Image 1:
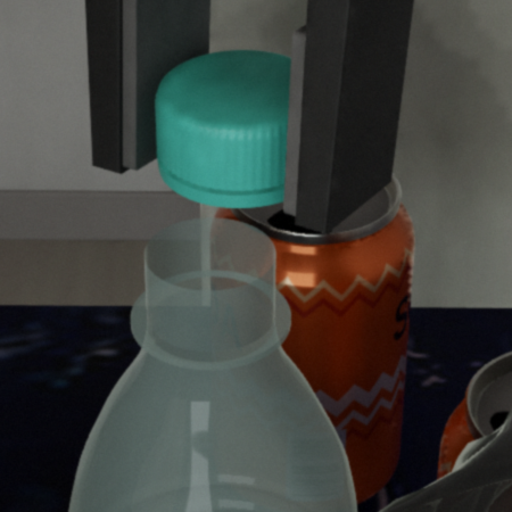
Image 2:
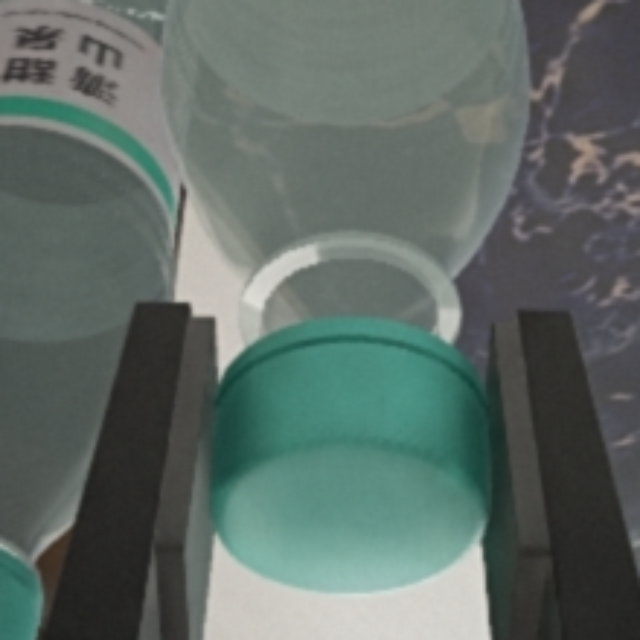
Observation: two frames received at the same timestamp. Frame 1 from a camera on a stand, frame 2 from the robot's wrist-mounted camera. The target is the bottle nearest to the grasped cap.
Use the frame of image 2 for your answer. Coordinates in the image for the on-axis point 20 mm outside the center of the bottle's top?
(352, 430)
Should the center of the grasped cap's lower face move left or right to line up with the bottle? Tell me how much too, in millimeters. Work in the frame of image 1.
6.6 mm left
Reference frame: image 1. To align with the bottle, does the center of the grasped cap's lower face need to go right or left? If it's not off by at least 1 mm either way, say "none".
left
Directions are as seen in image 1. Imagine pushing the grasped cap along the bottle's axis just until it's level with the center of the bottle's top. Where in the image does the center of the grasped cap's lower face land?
(243, 278)
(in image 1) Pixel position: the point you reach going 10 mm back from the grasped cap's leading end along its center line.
(241, 117)
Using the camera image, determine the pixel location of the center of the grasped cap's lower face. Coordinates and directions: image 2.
(351, 408)
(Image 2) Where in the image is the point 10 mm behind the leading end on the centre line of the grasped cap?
(350, 475)
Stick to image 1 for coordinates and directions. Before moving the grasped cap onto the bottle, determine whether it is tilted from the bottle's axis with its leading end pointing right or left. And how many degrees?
2° right
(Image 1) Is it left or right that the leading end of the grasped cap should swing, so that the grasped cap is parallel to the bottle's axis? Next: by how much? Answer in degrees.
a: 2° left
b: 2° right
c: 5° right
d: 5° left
a
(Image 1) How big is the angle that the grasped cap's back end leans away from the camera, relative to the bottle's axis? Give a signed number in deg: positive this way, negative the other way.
-2
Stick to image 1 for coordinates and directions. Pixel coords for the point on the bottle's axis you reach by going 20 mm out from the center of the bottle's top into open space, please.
(209, 229)
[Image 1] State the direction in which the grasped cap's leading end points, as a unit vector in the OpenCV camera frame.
[-0.01, 0.81, 0.59]
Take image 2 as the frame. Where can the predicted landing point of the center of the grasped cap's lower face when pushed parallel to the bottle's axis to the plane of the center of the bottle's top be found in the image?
(348, 253)
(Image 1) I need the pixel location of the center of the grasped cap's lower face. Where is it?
(243, 161)
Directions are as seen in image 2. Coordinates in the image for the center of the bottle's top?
(350, 323)
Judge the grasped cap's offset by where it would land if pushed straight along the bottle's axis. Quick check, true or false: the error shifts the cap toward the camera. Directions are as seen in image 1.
False
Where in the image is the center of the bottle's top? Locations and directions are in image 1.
(211, 313)
